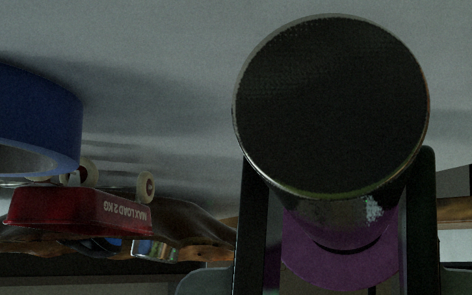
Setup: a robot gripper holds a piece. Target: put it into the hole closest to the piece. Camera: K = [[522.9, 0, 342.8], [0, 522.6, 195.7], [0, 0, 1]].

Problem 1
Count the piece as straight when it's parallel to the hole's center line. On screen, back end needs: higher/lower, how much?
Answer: Lower, 3°
